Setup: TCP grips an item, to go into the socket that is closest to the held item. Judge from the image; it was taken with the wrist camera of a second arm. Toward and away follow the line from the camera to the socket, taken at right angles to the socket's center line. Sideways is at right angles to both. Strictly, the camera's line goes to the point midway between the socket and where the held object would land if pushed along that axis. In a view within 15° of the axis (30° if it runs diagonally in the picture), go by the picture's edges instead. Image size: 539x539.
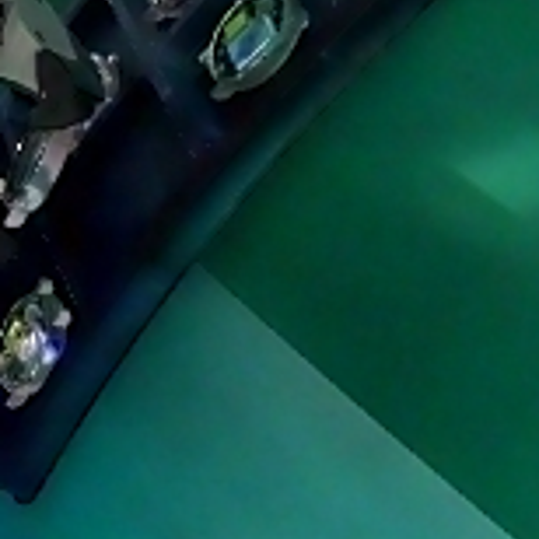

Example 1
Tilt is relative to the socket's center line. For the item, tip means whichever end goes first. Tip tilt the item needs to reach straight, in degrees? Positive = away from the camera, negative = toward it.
+17°
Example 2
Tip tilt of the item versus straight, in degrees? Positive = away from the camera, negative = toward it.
-17°
